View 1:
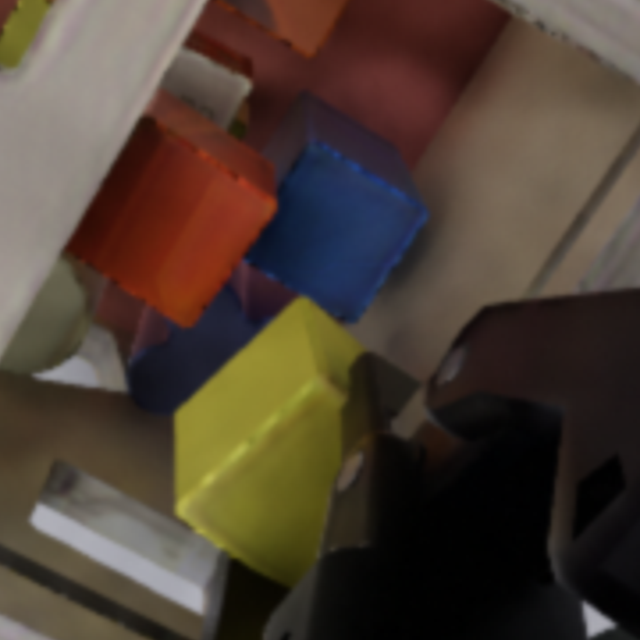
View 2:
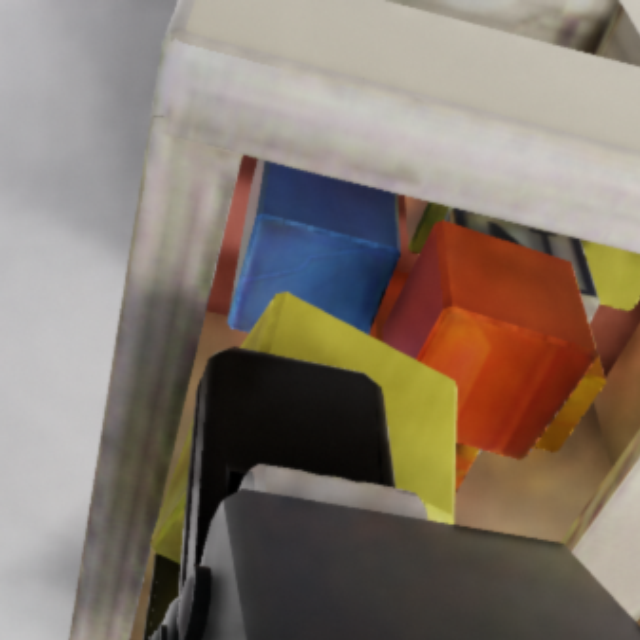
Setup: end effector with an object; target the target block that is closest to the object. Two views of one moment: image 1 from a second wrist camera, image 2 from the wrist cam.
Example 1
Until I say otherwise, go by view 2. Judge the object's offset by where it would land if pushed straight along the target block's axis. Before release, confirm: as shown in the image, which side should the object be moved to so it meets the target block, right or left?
Left

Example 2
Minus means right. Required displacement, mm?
2.9 mm

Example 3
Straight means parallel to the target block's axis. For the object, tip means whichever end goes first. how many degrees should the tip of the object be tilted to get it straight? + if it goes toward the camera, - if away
+2°

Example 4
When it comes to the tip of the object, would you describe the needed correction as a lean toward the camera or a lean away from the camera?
Toward

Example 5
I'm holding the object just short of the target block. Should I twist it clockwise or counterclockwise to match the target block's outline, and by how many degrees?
Counterclockwise, 13 degrees.

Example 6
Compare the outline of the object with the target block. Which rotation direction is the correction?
Counterclockwise

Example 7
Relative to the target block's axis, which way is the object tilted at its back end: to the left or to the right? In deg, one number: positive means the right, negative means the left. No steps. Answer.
-5

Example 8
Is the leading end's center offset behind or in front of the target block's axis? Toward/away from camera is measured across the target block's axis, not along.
in front

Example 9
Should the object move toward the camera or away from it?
away
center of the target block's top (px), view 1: (333, 235)
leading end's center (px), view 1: (300, 408)
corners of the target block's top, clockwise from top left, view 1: (311, 136), (434, 213), (354, 328), (233, 257)
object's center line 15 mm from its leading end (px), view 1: (311, 456)
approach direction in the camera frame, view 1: [-0.03, -0.28, 0.96]
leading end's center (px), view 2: (320, 400)
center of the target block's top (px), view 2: (310, 292)
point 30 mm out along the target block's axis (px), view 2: (303, 391)
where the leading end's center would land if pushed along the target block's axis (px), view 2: (329, 223)
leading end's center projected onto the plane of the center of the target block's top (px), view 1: (293, 302)

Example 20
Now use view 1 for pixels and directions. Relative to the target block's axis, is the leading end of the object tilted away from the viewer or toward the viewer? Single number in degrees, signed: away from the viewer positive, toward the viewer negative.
-4

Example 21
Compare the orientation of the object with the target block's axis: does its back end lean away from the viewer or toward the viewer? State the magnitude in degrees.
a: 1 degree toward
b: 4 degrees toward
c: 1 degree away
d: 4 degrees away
d
